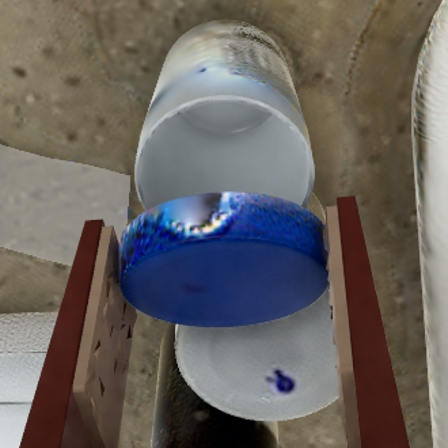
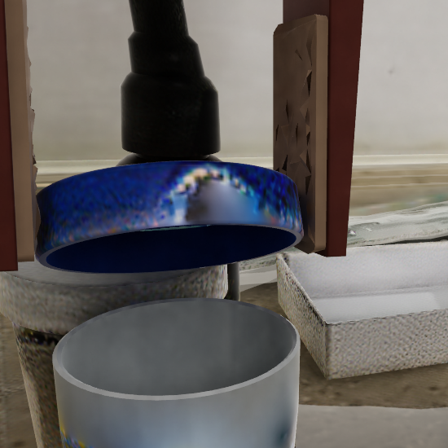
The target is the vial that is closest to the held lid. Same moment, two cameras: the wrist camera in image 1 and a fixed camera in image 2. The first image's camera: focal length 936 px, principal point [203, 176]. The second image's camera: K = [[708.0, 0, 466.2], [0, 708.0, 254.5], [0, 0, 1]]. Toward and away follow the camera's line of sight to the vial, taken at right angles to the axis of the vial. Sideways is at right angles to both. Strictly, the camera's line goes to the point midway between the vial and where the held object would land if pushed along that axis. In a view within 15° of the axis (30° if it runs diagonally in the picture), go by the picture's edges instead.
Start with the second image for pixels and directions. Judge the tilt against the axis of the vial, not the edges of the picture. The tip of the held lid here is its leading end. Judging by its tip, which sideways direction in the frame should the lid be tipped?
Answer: Left
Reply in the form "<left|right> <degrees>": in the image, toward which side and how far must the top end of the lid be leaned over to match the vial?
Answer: right 4
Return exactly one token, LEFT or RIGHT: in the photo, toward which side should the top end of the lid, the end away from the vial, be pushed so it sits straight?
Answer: RIGHT
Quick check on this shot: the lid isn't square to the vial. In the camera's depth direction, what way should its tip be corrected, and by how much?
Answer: Away from the camera, 29°
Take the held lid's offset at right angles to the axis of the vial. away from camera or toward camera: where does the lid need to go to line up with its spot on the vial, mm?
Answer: toward camera, 7.5 mm
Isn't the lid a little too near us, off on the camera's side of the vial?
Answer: No
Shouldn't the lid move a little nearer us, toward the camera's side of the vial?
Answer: Yes
